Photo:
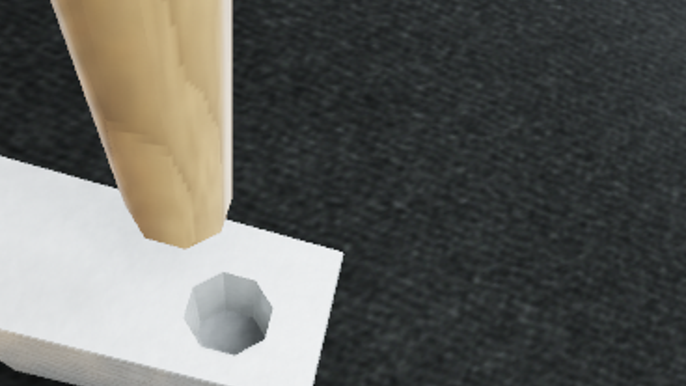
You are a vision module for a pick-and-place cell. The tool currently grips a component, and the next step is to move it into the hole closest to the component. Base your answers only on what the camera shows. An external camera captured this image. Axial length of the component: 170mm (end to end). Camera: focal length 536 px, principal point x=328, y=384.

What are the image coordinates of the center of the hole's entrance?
x=228, y=312
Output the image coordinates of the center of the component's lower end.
x=179, y=204
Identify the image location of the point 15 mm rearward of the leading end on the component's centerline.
x=161, y=101
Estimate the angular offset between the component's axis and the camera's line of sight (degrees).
31
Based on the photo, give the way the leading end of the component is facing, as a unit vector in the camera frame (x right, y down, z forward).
[-0.17, 0.21, 0.96]
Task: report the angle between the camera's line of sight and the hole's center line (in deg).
21
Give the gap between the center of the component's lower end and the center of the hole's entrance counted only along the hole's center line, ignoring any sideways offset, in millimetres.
27
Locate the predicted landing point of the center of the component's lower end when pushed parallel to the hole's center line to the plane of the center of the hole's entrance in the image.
x=198, y=301
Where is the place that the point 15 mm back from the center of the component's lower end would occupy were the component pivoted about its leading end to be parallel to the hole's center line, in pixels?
x=158, y=98
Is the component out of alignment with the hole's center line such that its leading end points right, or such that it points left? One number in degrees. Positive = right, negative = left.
-1
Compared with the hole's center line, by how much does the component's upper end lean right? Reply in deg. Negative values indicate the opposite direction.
1
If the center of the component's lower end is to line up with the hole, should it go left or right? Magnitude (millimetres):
4 mm right
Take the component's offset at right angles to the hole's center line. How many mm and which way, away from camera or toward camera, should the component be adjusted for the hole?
2 mm toward the camera.
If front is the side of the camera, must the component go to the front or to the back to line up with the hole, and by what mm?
To the front, 2 mm.
